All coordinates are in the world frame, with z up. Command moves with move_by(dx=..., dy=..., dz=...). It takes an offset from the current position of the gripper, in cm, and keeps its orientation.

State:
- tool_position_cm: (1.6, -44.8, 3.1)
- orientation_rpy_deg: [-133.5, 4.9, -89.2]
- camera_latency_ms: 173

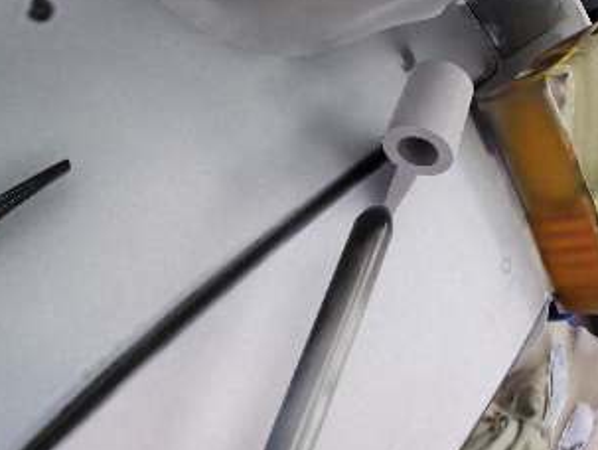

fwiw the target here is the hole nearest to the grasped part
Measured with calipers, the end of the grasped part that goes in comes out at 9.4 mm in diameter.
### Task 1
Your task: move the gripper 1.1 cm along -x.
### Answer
move_by(dx=-1.1, dy=0.0, dz=0.0)
